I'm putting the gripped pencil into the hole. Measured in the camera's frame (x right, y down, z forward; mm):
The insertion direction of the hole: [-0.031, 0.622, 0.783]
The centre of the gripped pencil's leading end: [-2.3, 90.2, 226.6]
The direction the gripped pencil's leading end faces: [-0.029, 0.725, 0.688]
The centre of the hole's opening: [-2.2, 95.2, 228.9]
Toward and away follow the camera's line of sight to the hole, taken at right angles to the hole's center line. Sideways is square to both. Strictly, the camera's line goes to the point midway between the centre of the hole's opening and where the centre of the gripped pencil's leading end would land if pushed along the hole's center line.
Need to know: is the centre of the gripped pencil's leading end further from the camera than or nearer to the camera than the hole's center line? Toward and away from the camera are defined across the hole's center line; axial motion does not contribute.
further
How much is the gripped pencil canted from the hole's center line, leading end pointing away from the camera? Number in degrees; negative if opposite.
-8
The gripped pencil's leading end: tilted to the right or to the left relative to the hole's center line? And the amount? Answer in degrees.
1° right
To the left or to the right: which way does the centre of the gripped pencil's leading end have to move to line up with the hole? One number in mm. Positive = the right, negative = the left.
0.4
